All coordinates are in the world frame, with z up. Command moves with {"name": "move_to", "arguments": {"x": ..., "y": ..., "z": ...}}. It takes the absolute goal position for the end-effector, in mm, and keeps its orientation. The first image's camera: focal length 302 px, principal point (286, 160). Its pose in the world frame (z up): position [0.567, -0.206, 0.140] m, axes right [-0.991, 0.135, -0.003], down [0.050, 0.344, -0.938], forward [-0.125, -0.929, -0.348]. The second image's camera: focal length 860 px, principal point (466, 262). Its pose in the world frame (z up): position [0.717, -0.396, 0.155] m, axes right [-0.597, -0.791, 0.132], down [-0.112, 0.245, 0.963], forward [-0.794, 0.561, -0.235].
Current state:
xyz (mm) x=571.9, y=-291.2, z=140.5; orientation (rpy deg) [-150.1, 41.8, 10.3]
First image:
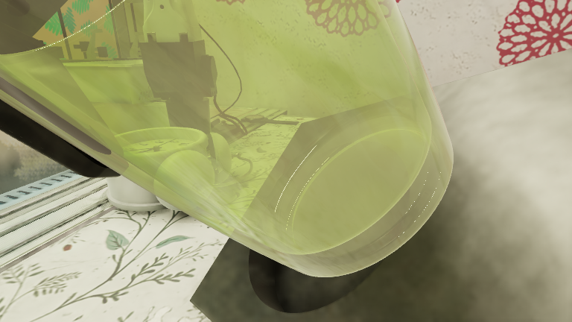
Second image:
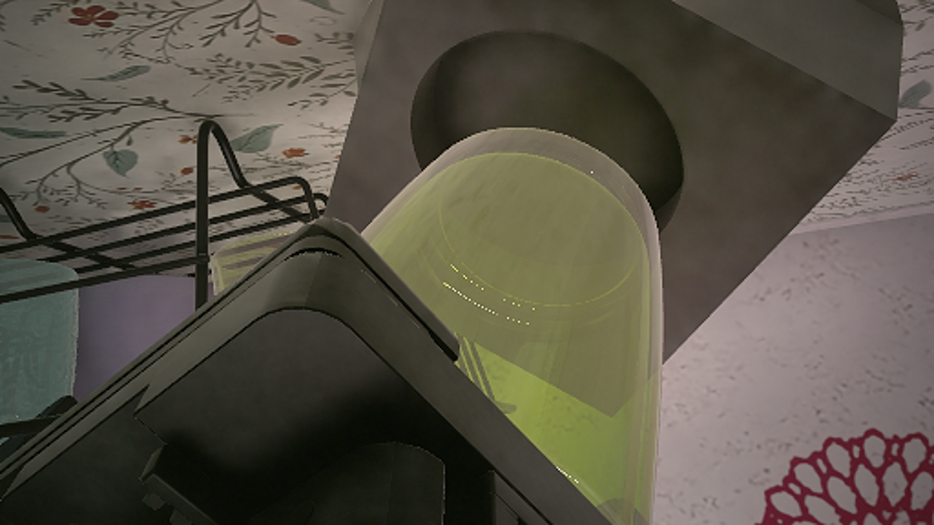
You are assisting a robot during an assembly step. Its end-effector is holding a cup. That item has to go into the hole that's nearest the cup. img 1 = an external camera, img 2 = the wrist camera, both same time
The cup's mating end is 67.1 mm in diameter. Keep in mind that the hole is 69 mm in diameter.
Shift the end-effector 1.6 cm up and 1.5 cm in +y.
{"name": "move_to", "arguments": {"x": 571.9, "y": -276.2, "z": 156.5}}
